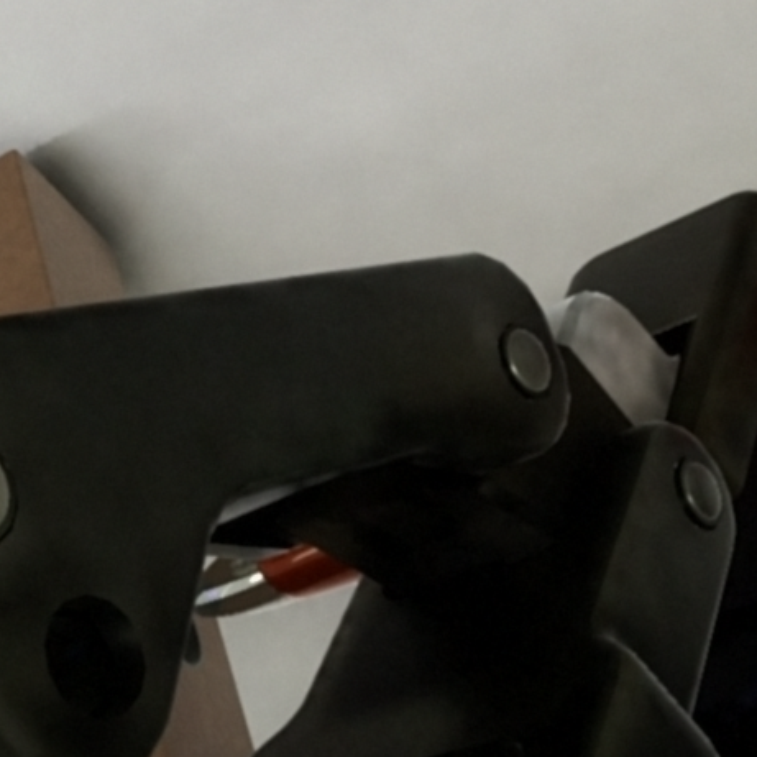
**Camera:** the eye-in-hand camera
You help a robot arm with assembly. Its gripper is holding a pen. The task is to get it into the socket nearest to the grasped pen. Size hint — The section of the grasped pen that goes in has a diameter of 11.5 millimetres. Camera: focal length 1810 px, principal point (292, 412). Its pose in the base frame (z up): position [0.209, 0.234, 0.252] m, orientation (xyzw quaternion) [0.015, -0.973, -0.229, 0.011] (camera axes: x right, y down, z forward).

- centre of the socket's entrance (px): (173, 615)
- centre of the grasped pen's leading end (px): (198, 602)
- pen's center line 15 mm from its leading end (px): (284, 558)
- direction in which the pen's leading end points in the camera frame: [-0.68, 0.40, 0.61]
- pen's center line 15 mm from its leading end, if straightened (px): (308, 546)
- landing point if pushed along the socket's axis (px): (171, 615)
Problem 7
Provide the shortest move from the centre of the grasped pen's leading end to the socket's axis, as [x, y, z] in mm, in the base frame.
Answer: [-0.2, 0.3, -0.5]
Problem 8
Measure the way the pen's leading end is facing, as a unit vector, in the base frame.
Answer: [0.65, 0.65, -0.38]
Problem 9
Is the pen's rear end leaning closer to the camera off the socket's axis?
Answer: yes
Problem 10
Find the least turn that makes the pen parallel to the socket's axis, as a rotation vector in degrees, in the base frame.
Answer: [12, -19, -12]
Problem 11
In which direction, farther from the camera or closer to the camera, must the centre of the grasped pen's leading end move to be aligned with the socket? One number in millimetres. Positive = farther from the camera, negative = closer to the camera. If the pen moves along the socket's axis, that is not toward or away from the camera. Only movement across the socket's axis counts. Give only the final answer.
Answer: 0.6
